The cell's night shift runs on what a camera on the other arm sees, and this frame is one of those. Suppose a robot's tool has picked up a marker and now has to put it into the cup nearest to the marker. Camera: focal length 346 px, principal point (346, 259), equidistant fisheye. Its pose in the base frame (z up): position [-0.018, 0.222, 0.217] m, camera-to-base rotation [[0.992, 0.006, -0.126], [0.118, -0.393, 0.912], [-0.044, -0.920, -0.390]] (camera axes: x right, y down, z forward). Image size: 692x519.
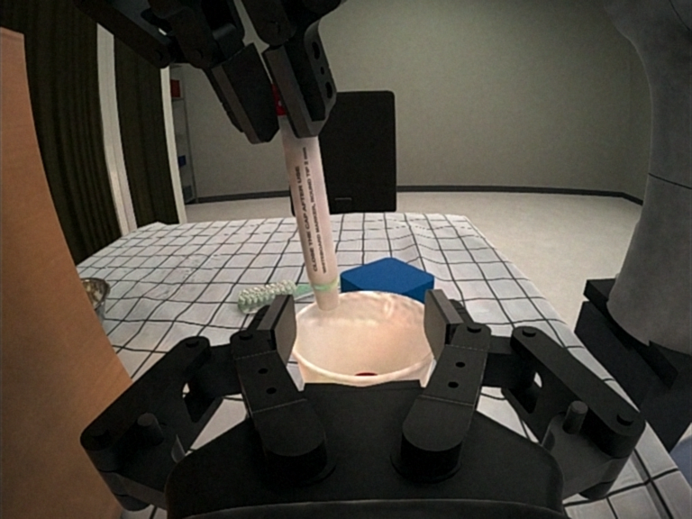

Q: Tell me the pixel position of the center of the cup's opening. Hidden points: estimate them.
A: (364, 327)
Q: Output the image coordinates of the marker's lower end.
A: (328, 304)
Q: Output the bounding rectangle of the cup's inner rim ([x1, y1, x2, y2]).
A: [291, 292, 437, 376]
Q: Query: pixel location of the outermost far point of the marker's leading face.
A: (328, 298)
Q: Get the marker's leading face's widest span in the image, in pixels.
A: 22 px
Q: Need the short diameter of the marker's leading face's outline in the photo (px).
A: 12 px
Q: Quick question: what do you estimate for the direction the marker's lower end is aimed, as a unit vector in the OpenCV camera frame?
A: [0.13, 0.89, 0.44]
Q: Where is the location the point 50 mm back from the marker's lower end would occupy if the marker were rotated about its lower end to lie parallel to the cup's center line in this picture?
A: (321, 208)
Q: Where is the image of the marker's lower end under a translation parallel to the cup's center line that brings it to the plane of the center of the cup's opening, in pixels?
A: (329, 312)
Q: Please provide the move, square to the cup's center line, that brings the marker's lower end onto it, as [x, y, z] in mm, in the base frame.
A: [19.2, -12.2, 0.0]
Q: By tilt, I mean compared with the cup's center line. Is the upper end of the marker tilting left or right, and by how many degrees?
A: Left, 4.8 degrees
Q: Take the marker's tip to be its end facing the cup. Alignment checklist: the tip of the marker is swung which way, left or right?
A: right
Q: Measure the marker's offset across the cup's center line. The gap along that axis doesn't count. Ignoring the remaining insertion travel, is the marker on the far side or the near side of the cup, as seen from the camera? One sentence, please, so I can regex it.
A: It is on the far side.
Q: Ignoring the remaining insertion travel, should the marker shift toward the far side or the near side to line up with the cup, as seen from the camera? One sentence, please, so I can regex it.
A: It should shift toward the near side.
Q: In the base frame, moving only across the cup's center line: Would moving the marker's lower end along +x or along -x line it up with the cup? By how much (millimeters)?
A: +x, 19.2 mm
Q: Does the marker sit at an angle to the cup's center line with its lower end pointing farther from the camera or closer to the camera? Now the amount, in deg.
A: Farther, 3.4 degrees
